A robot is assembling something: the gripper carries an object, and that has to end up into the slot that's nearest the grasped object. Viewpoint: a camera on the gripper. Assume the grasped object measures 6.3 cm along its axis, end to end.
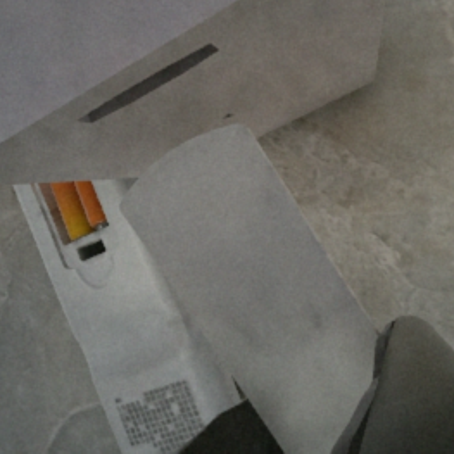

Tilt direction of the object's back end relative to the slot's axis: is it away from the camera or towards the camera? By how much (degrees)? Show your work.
If it were straight, the object would be seen about 75° from end-on
It's seen about 79° from end-on
Its back end leans 79 - 75 = 4° away from the camera, so its leading end points towards the camera
Answer: away, 4°

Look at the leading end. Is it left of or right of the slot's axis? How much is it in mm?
left, 0.4 mm

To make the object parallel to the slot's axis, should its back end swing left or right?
left
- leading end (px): [169, 152]
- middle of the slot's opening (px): [146, 86]
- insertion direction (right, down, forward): [-0.39, -0.92, 0.06]
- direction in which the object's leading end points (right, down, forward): [-0.54, -0.84, -0.06]
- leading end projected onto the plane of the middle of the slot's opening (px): [141, 82]
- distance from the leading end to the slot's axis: 1.7 mm
